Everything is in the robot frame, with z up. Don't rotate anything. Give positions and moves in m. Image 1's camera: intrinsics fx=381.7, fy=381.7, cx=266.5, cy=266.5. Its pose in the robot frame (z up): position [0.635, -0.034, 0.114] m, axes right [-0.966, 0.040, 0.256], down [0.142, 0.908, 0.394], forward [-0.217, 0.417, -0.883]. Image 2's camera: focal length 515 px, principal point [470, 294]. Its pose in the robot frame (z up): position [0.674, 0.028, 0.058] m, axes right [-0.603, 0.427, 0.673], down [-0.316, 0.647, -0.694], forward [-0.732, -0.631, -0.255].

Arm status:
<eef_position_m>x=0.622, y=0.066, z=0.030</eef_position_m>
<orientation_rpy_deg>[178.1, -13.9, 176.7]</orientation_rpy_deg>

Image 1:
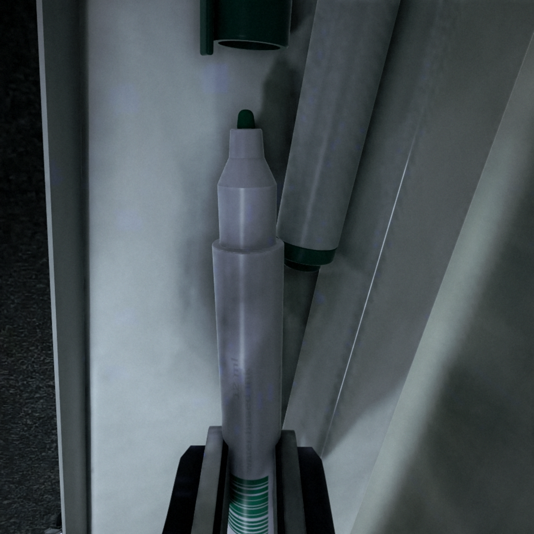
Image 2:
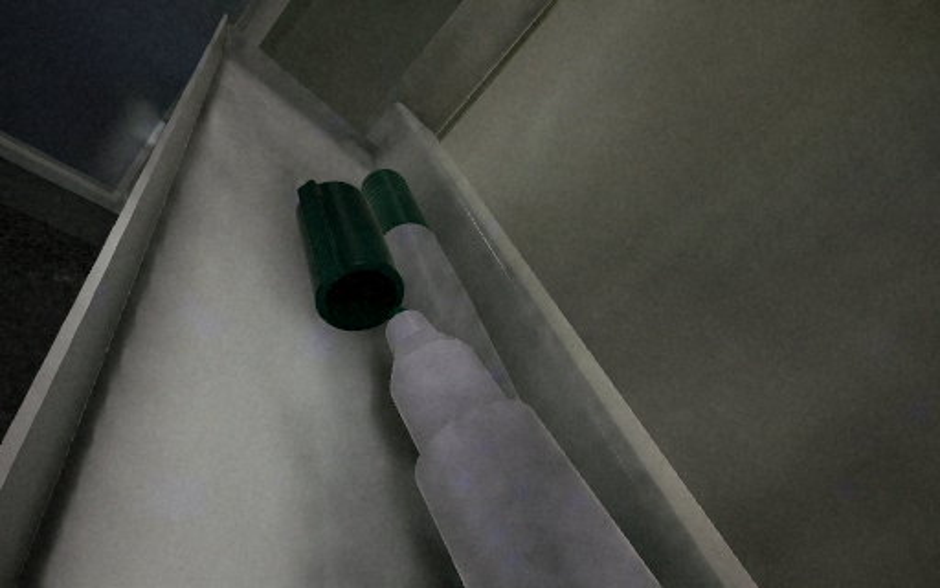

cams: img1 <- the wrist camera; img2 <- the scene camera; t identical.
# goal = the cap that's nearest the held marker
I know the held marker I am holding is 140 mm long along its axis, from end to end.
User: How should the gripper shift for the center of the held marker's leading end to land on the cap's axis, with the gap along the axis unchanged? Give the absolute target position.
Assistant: x=0.620, y=0.066, z=0.022

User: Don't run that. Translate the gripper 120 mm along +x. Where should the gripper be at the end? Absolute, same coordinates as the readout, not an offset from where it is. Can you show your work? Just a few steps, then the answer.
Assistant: Now at x=0.622, y=0.066, z=0.030
Move by x=0.120, y=0.000, z=0.000
x: 0.622 + 0.120 = 0.742
y: 0.066 + 0.000 = 0.066
z: 0.030 + 0.000 = 0.030
=> x=0.742, y=0.066, z=0.030
